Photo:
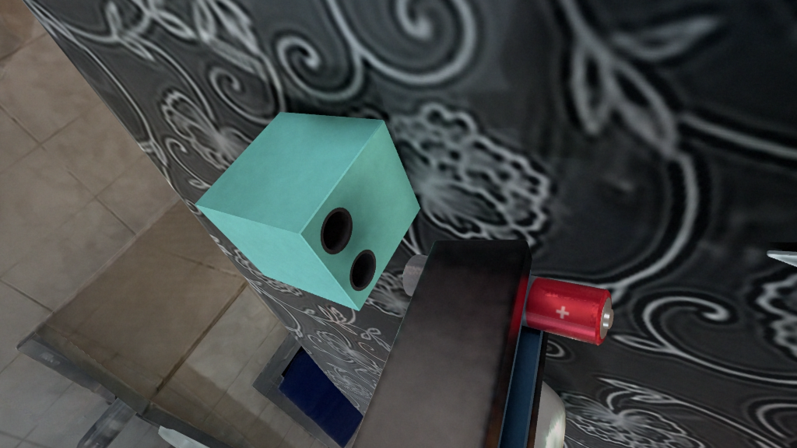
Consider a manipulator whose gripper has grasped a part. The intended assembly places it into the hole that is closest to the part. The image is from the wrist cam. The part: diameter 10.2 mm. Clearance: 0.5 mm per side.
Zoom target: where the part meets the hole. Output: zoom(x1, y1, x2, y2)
zoom(270, 88, 630, 448)
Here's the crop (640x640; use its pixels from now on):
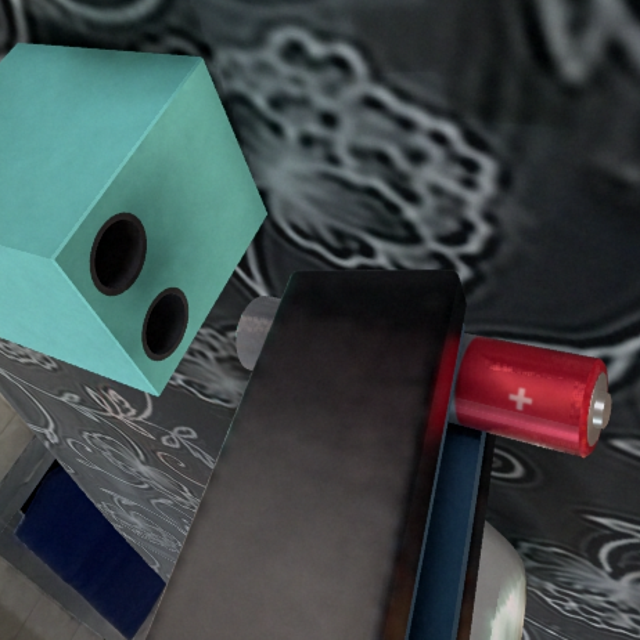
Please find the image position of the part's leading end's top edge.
[263, 295]
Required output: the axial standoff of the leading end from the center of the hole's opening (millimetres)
28
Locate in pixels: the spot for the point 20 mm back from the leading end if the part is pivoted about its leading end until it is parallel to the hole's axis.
[393, 372]
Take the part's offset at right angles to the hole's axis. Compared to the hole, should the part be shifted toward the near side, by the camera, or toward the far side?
Toward the far side, 2 mm.
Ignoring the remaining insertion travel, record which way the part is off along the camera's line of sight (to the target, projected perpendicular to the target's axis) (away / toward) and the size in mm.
Toward, 2 mm
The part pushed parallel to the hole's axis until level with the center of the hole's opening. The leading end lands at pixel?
[101, 287]
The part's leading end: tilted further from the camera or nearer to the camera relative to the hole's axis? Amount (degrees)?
6 degrees further
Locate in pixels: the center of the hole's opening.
[119, 254]
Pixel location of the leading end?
[254, 332]
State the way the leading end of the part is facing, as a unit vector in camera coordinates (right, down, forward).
[-0.79, -0.11, 0.61]
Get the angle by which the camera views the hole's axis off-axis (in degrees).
51
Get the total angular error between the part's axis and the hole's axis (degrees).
7
